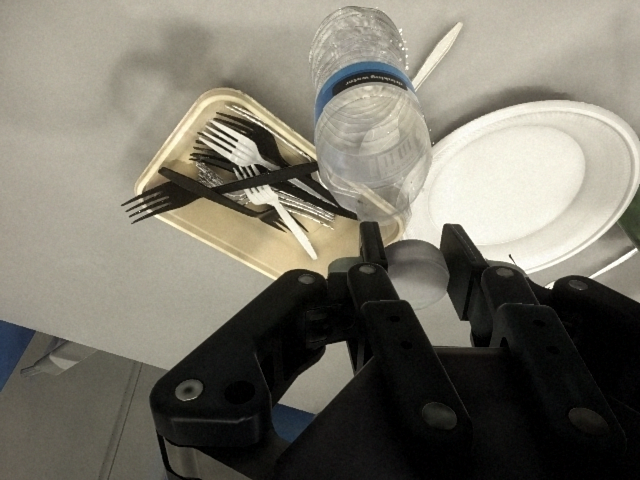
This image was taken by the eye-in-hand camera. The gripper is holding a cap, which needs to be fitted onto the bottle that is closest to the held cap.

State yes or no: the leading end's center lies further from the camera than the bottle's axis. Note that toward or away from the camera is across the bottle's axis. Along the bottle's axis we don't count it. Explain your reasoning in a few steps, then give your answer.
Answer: Leading end at (407, 265), bottle at (384, 219)
Gap along the axis ≈ 26.8 mm
Pushed straight on, it lands at (397, 220)
Its miss has a component of 3.8 px further from the camera
Scale that way ≈ 1.6 px/mm
Offset = 3.8 / 1.6 = 2.4 mm
Answer: Yes
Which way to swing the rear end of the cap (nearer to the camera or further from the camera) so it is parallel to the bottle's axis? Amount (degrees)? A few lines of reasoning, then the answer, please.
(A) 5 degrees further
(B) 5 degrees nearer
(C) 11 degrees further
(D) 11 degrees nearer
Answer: If it were straight, the cap would be seen about 50° from end-on
It's seen about 45° from end-on
Its rear end leans 50 - 45 = 5° nearer to the camera, so its leading end points further from the camera
Answer: A
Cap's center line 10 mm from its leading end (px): (411, 283)
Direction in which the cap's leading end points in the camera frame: [0.01, -0.64, 0.77]
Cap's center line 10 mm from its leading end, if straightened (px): (411, 285)
